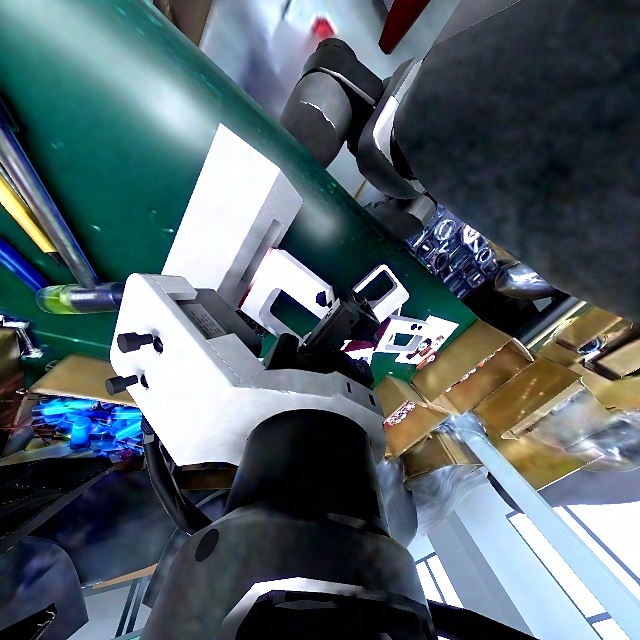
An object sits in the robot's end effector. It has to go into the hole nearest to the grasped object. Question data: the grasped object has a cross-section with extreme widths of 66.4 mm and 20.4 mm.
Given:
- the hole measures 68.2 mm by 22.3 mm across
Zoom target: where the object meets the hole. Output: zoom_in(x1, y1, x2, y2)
zoom_in(170, 170, 360, 360)
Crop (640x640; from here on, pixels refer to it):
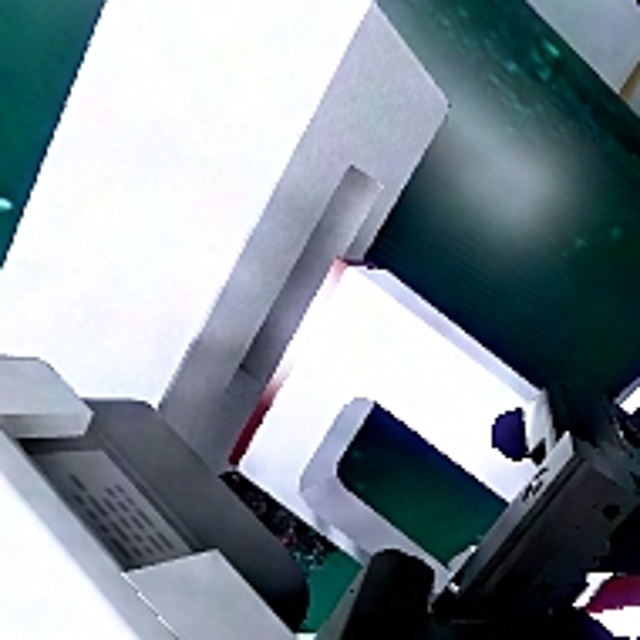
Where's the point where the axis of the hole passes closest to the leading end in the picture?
x=333, y=312
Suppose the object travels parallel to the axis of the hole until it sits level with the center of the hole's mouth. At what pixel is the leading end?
x=268, y=340
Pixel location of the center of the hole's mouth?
x=303, y=290
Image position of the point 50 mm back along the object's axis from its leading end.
x=440, y=476
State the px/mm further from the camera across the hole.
1.7
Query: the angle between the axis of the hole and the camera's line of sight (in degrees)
65.5 deg
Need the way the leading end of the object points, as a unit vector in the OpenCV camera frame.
[-0.78, -0.62, 0.01]
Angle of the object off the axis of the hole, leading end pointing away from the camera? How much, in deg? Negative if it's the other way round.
0.7
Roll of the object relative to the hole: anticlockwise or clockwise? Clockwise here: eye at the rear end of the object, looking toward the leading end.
Anticlockwise
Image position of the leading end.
x=297, y=363
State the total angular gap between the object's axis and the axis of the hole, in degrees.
1.2 deg
